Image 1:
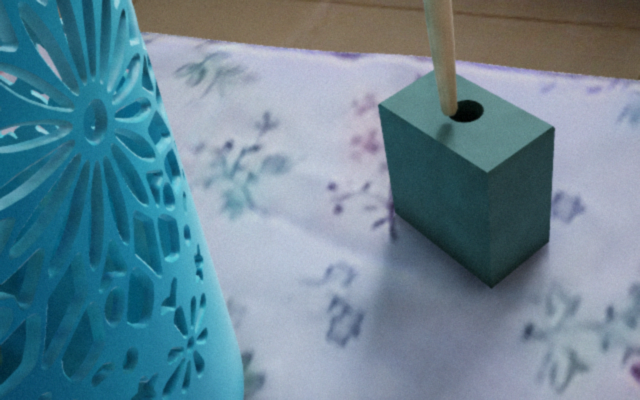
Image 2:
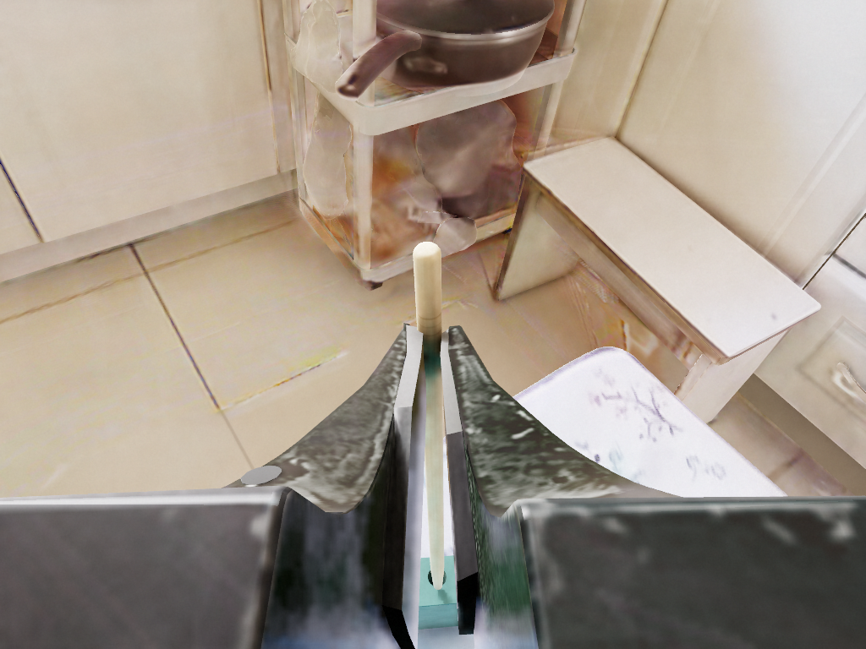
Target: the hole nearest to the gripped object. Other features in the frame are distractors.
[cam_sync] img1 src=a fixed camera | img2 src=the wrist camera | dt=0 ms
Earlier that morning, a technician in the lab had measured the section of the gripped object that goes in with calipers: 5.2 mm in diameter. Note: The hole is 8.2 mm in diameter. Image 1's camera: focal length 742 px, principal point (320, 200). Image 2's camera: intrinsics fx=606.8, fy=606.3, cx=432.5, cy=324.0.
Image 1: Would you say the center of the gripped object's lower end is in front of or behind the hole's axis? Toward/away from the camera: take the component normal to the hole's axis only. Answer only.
in front
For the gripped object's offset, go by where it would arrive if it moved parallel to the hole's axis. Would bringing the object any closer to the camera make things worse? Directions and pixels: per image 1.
Yes
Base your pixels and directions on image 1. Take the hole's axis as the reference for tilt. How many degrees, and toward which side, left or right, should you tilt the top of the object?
2 degrees, right
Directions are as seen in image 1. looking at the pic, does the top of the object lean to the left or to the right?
left
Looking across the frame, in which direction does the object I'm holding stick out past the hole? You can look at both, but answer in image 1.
To the left.
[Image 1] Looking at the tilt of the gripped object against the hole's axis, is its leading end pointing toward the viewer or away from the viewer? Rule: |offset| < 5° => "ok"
toward
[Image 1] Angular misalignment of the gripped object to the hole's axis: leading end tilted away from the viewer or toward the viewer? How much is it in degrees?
toward, 6°
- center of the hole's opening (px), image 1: (465, 111)
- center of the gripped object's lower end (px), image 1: (449, 112)
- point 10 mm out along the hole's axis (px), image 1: (463, 76)
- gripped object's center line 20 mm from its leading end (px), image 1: (440, 33)
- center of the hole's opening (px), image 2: (437, 576)
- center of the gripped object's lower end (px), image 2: (437, 586)
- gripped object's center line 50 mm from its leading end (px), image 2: (436, 538)
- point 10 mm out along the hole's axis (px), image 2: (439, 569)
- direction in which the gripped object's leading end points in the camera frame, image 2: [0.02, 0.67, 0.74]
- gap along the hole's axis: 2.1 mm
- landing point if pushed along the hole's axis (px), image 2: (437, 587)
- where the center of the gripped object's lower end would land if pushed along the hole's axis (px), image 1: (450, 120)
